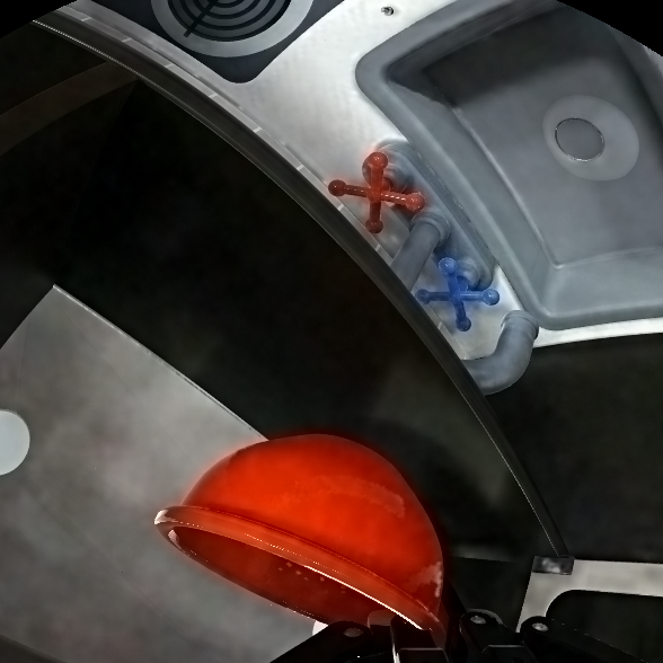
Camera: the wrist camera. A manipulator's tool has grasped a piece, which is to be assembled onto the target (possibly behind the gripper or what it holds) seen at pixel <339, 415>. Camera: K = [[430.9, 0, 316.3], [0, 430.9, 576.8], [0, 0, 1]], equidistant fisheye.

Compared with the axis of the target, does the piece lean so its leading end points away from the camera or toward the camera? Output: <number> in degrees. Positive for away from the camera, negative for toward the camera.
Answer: 0
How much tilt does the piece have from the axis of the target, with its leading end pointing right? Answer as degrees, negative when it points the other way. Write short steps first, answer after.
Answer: Leading end at (348, 470)
50 mm back along its center line: (296, 588)
If it were straight, that would be at (296, 588)
The difference has a component of 0.0 px left
At about 2.83 px/mm, that's 0.0 / 2.83 = 0.0 mm
Its back end leans asin(0.0 / 50) = 0° that way
Final answer: 0
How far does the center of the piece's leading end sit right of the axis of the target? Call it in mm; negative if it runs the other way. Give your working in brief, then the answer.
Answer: Leading end at (348, 470), target at (339, 415)
Gap along the axis ≈ 30.7 mm
Pushed straight on, it lands at (374, 411)
Its miss has a component of 30.0 px right
Scale that way ≈ 2.33 px/mm
Offset = 30.0 / 2.33 = 12.9 mm
Final answer: +12.9
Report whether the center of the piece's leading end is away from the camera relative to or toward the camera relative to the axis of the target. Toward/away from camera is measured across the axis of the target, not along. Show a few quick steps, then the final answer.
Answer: Leading end at (348, 470), target at (339, 415)
Gap along the axis ≈ 30.7 mm
Pushed straight on, it lands at (374, 411)
Its miss has a component of 18.8 px toward the camera
Scale that way ≈ 1.26 px/mm
Offset = 18.8 / 1.26 = 14.9 mm
Final answer: toward
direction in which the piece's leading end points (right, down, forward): [0.39, -0.90, 0.20]
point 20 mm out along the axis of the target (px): (322, 451)
